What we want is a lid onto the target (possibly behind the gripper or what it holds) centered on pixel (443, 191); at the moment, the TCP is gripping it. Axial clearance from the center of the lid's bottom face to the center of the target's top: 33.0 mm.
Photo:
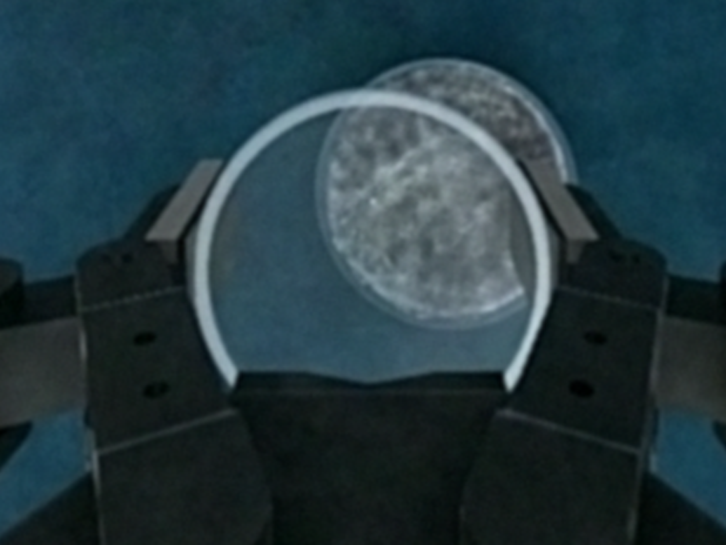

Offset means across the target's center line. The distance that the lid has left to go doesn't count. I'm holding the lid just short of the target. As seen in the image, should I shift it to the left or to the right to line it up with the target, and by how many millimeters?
To the right, 11 mm

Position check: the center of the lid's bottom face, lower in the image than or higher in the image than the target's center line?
lower

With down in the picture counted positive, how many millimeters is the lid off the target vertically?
7 mm

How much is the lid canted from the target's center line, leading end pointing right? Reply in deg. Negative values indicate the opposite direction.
-7

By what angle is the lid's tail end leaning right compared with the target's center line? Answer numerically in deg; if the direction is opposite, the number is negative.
7

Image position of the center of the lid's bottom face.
(372, 257)

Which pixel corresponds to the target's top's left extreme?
(313, 188)

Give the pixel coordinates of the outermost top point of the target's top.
(442, 57)

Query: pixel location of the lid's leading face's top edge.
(372, 86)

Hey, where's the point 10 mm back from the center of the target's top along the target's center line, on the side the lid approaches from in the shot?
(441, 198)

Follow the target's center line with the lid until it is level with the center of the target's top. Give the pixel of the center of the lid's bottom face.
(393, 220)
